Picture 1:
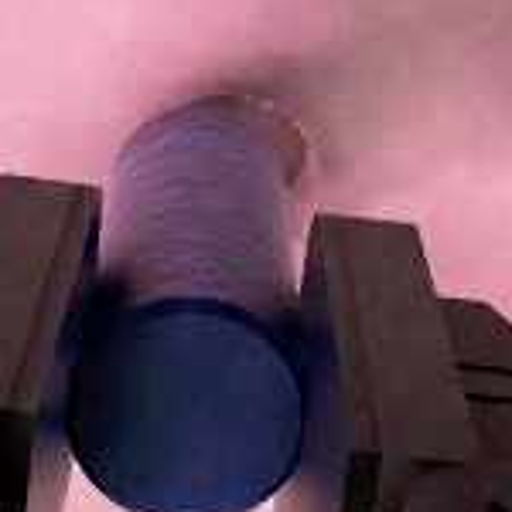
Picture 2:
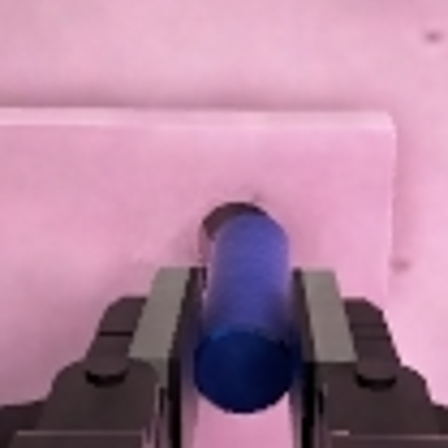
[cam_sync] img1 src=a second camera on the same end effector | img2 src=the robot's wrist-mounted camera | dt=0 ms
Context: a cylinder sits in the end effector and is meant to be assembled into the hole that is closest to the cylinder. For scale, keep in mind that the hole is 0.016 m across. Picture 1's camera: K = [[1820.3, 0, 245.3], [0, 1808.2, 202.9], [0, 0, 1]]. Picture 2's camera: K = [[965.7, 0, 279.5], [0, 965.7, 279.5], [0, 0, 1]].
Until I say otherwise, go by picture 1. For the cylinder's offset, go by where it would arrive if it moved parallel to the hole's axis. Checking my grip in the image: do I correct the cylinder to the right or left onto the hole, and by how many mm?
Right, 2.7 mm
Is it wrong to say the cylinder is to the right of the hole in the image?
Yes
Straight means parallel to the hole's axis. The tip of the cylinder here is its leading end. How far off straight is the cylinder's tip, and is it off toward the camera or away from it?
2°, away from the camera
